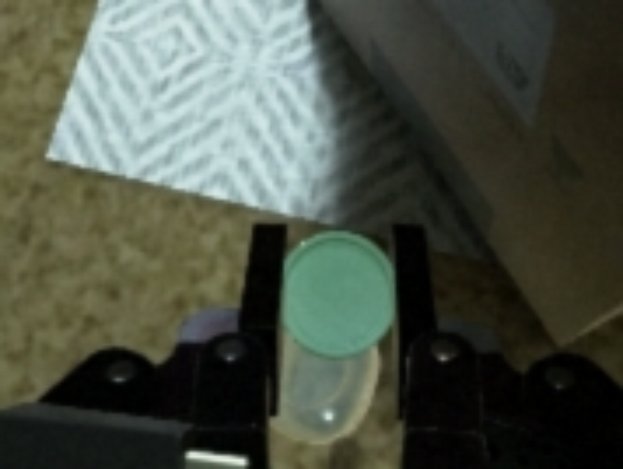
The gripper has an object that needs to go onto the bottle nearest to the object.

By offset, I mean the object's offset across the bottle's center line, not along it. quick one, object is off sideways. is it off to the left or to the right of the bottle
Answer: to the right

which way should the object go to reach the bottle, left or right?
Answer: left

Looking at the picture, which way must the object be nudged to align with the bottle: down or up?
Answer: Down

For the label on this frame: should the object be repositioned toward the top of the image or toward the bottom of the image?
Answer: Bottom

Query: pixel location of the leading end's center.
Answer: (336, 302)

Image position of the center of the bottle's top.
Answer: (305, 364)

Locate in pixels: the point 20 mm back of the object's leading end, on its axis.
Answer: (337, 293)

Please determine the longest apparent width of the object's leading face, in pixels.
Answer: 113 px

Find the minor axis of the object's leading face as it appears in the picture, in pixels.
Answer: 109 px

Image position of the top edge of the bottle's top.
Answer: (306, 322)

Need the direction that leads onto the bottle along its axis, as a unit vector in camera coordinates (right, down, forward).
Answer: [0.08, 0.37, 0.93]

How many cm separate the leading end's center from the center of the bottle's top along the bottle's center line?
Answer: Unclear when looking along the axis: probably 0 to 2.1 cm. A look from the side would settle it.

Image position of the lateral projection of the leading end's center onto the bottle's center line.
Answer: (297, 360)

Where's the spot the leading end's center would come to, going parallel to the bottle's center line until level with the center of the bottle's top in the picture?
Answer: (340, 310)

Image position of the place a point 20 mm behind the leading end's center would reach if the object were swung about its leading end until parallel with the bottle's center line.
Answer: (329, 290)
